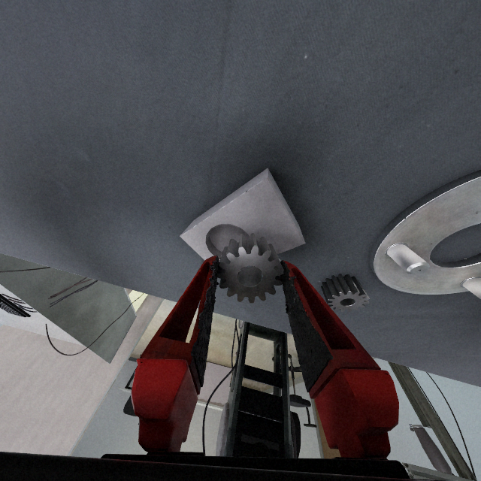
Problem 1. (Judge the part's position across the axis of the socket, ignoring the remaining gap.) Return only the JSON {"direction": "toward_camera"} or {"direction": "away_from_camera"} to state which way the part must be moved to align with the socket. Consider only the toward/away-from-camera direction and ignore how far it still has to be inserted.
{"direction": "away_from_camera"}

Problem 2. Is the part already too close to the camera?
Yes

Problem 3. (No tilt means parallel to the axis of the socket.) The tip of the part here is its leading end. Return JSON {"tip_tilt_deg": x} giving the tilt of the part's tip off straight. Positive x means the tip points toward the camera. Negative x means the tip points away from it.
{"tip_tilt_deg": -17}

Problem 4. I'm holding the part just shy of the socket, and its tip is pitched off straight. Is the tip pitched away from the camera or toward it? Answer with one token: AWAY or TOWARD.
AWAY

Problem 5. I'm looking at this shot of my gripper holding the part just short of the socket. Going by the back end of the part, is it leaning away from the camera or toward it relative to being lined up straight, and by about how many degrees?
Toward the camera, 17°

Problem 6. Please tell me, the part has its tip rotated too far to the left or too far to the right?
Too far to the left.

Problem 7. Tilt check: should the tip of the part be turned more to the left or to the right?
right

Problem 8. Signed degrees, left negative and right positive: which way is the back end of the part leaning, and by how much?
+4°

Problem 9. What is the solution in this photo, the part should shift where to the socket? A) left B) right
A
